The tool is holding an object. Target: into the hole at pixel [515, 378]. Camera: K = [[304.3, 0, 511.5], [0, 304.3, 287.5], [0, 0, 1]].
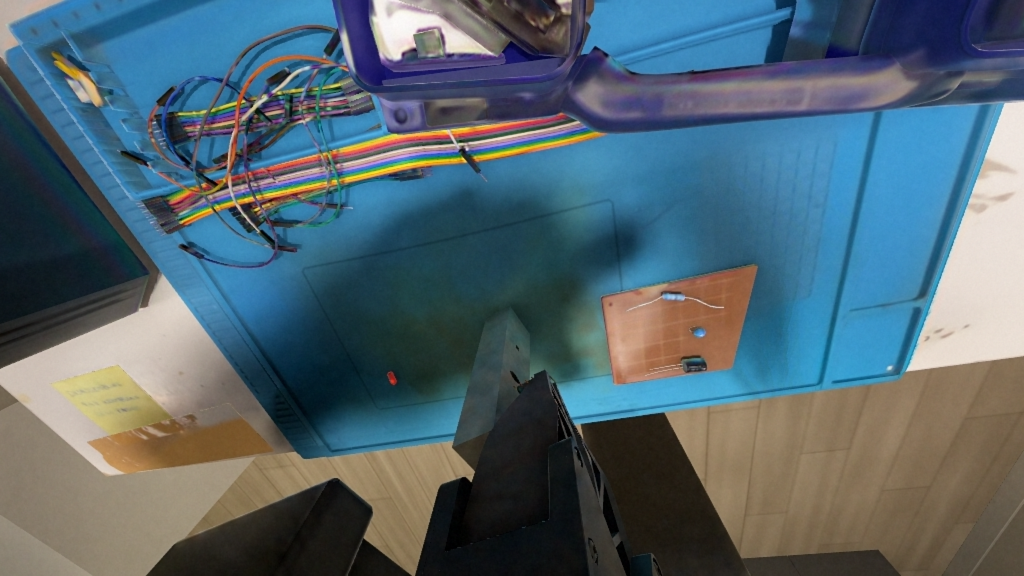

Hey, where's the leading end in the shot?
(517, 392)

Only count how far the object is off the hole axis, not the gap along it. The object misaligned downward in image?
Yes

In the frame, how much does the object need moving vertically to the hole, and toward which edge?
6 mm, toward the top edge

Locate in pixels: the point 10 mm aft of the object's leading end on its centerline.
(537, 382)

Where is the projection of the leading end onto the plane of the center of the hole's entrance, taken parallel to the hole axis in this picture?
(516, 393)

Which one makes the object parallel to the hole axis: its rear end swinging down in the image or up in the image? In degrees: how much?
2° down

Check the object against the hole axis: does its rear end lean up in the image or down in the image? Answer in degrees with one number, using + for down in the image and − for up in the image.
-2

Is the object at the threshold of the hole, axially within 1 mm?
yes

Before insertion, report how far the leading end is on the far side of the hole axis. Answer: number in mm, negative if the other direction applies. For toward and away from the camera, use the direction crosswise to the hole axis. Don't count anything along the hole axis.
-7

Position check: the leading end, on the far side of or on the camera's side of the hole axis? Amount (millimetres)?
7 mm to the camera's side

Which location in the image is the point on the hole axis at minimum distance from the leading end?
(516, 377)

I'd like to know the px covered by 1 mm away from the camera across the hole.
0.8
